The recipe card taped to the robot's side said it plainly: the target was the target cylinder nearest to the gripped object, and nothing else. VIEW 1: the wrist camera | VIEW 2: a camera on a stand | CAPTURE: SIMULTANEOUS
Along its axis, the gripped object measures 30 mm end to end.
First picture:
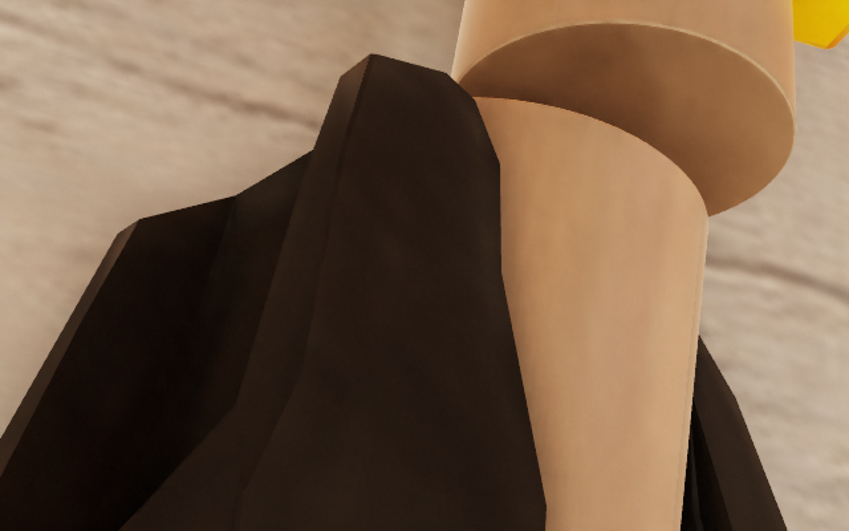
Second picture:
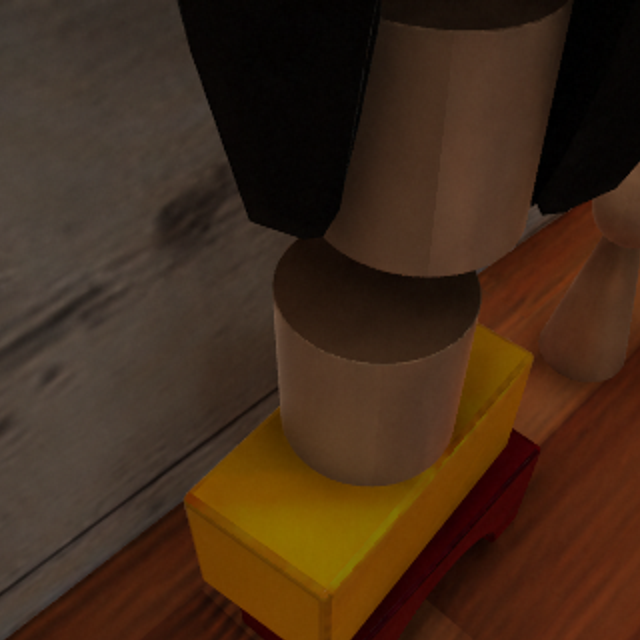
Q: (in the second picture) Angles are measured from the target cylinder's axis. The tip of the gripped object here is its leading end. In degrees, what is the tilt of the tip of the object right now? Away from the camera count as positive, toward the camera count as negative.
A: -3°

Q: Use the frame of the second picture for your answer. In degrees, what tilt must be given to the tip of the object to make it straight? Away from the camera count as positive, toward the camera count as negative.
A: +3°

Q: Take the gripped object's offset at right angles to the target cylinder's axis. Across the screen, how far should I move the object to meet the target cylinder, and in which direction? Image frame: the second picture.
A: 4.3 mm to the left

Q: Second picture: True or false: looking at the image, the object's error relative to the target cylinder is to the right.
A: True

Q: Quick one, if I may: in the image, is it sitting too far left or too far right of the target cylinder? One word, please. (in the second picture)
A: right

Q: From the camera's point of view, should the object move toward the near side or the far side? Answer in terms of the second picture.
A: Toward the near side.

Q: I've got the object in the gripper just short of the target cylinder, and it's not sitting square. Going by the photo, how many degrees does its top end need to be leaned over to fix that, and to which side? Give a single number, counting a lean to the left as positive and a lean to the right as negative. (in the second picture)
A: -2°
